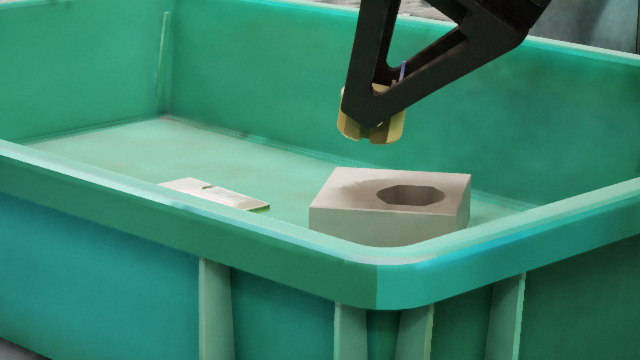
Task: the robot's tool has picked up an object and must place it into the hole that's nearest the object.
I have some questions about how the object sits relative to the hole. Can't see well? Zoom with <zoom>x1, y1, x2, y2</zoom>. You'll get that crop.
<zoom>270, 0, 520, 250</zoom>
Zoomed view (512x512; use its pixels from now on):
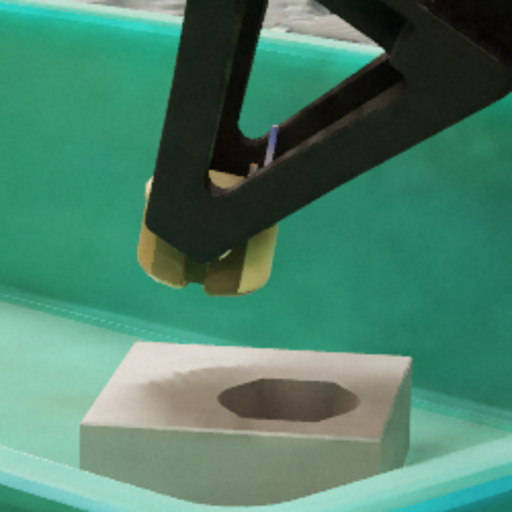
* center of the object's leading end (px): (201,277)
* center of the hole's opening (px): (288,399)
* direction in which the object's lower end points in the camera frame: [-0.16, 0.92, 0.35]
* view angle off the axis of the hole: 74.3°
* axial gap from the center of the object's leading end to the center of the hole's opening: 23.7 mm
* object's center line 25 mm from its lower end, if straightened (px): (203,153)
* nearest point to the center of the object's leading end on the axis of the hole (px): (291,283)
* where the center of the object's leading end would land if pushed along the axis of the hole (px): (199,392)

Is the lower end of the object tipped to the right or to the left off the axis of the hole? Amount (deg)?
left, 8.7°

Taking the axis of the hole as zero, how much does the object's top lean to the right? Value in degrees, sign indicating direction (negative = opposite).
+8.7

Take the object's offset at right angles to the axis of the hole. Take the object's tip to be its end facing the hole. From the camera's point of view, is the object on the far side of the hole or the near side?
The far side

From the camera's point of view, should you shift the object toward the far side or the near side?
The near side

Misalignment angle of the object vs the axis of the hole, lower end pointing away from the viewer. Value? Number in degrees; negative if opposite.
+5.4

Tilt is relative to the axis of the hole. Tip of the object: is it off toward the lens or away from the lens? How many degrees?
Away from the lens, 5.4°
